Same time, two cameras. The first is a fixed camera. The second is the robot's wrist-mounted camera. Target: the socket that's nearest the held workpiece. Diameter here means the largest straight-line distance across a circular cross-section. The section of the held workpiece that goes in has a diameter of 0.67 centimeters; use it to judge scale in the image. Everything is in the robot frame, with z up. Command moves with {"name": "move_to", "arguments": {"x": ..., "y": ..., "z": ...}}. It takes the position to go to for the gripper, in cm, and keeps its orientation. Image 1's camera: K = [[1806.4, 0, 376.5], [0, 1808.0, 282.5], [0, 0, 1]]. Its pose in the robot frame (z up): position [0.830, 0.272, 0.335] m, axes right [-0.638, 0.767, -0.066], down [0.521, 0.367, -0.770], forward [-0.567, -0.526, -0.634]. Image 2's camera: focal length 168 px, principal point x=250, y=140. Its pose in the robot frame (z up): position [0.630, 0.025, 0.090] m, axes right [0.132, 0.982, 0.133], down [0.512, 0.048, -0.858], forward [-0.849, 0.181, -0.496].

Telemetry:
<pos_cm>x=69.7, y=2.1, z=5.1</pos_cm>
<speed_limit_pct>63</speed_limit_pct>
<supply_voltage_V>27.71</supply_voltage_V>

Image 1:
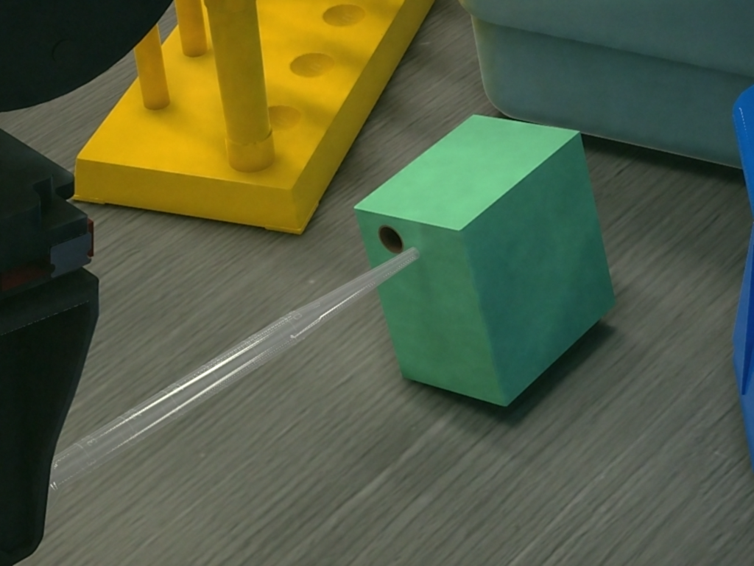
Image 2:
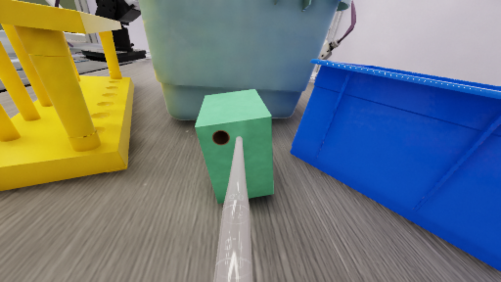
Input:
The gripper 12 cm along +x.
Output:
{"name": "move_to", "arguments": {"x": 81.7, "y": 2.1, "z": 5.1}}
